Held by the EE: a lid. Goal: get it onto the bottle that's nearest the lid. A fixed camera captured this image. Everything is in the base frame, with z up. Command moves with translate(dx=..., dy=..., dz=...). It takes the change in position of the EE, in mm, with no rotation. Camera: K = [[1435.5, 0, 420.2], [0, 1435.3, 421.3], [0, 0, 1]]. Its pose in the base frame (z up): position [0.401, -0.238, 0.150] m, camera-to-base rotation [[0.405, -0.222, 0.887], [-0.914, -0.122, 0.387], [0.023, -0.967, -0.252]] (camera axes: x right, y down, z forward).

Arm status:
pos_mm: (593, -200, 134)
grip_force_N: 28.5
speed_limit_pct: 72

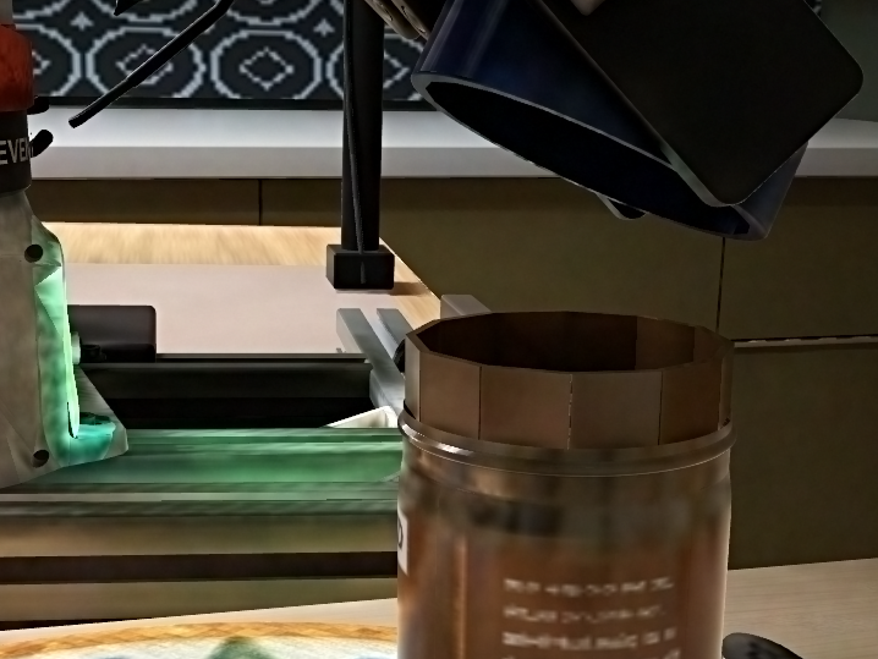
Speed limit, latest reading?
72%
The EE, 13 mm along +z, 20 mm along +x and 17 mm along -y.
translate(dx=20, dy=-17, dz=13)
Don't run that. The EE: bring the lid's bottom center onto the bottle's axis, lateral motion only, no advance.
translate(dx=2, dy=2, dz=0)
